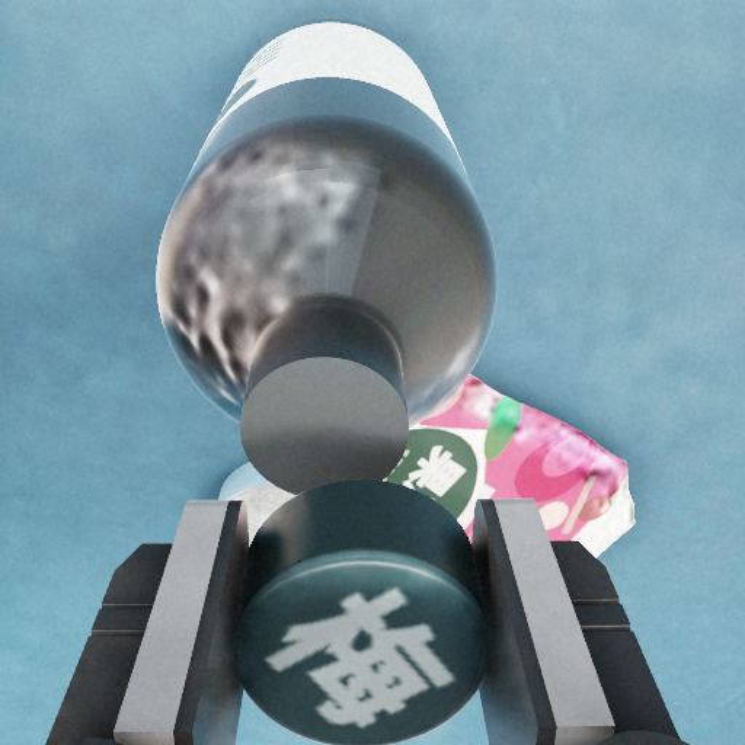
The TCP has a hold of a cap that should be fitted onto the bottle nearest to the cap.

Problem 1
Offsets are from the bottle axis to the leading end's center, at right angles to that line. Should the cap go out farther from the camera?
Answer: No
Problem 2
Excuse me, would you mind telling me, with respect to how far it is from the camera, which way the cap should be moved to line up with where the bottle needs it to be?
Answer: Nearer the camera
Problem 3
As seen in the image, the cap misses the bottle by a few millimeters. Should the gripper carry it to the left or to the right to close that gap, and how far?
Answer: To the left, 4.9 mm
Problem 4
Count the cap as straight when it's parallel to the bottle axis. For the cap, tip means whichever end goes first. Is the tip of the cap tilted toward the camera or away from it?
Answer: away
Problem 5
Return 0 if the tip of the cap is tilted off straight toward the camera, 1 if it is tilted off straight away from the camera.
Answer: 1
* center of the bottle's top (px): (324, 431)
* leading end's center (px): (360, 575)
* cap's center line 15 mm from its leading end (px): (362, 660)
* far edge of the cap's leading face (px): (359, 661)
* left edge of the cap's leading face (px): (245, 575)
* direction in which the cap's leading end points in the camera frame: [-0.02, -0.44, 0.90]
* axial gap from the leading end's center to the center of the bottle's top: 18.3 mm
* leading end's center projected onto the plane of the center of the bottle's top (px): (358, 489)
